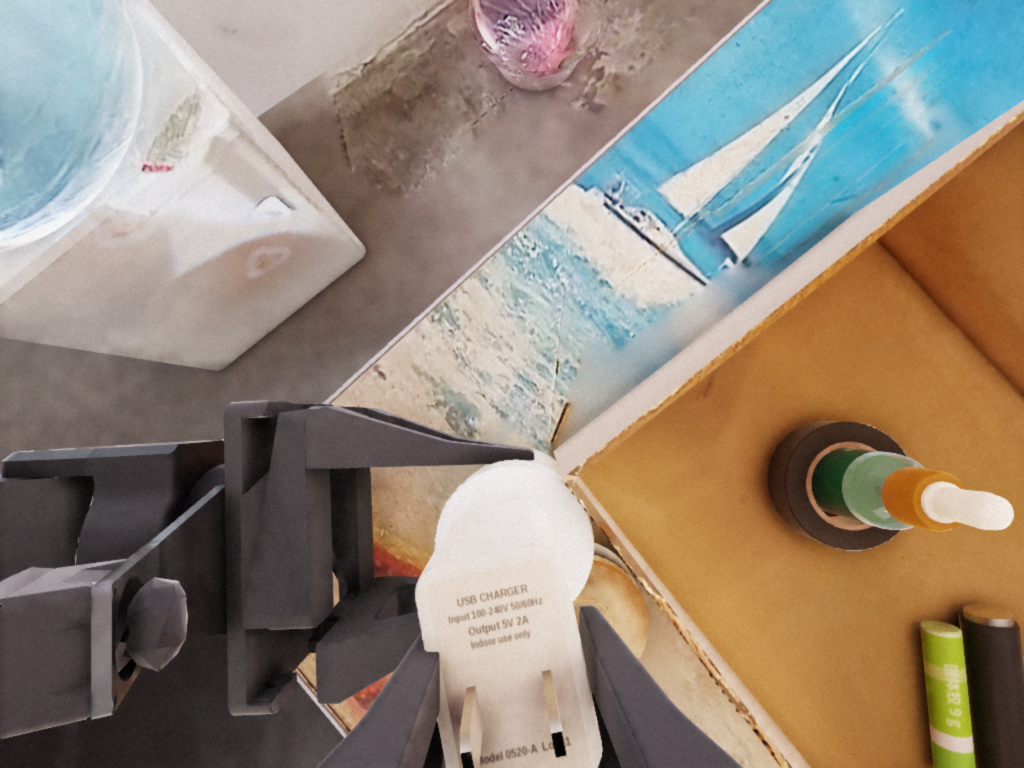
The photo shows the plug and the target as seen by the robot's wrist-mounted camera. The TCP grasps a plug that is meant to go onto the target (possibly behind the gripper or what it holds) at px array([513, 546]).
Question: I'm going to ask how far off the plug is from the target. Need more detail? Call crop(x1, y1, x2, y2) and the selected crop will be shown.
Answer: crop(320, 328, 760, 768)
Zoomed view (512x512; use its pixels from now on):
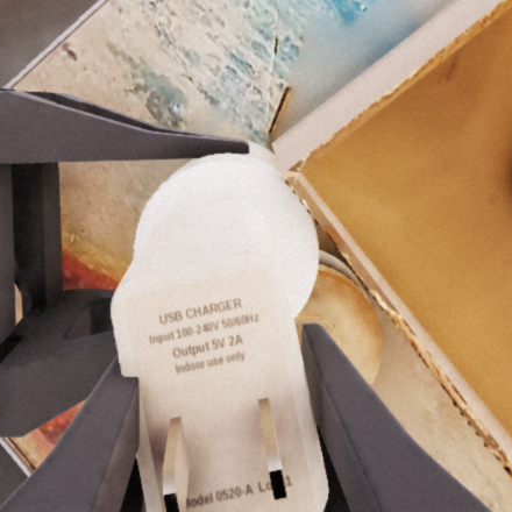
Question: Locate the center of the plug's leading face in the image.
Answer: (218, 295)
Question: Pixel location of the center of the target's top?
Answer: (225, 254)
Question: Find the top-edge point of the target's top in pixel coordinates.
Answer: (225, 160)
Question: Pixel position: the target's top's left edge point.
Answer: (132, 253)
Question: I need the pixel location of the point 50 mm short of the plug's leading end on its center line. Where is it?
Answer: (218, 409)
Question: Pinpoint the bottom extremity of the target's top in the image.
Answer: (225, 350)
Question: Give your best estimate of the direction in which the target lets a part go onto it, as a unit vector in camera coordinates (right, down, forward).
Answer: [0.05, 0.07, 1.00]
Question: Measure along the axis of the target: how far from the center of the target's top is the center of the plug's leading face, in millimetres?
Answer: Hard to tell when looking along the axis: probably 23 to 41 mm. A look from the side would help.
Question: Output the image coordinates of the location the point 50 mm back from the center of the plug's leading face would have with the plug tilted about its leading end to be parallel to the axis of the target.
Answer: (197, 411)
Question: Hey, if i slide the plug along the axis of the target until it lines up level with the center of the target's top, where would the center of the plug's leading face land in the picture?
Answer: (224, 262)
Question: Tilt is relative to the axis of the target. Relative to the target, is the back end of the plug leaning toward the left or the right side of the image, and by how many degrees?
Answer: Toward the right side, 3.3 degrees
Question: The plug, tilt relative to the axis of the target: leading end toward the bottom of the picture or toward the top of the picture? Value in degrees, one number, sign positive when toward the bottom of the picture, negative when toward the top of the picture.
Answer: 0.3
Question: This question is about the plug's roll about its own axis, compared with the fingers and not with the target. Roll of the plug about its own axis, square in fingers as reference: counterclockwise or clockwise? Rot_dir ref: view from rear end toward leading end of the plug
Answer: counterclockwise
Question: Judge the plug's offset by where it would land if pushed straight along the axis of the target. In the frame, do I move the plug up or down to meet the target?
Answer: up
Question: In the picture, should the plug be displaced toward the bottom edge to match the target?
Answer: No
